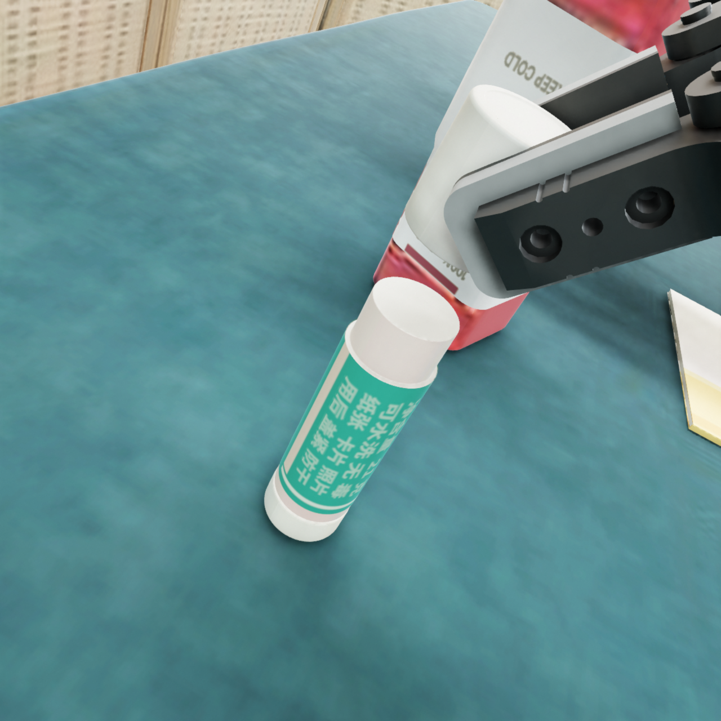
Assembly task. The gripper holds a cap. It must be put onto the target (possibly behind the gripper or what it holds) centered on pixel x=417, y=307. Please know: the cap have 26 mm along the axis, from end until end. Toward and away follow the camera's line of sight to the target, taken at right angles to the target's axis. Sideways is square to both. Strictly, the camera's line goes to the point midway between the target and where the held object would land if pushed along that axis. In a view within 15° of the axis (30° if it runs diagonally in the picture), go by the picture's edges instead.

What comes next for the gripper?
Tilt the cap's upper end 3.4 degrees left, pivoting on its lower end. Move the cap 0.003 m away from the camera. Then guide it straight on.
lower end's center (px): (459, 236)
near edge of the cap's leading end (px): (444, 261)
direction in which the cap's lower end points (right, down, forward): [-0.41, 0.65, 0.63]
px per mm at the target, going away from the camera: 2.3
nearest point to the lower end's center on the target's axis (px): (460, 230)
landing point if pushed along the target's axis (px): (415, 313)
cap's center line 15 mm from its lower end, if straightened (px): (496, 171)
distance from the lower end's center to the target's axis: 0.003 m
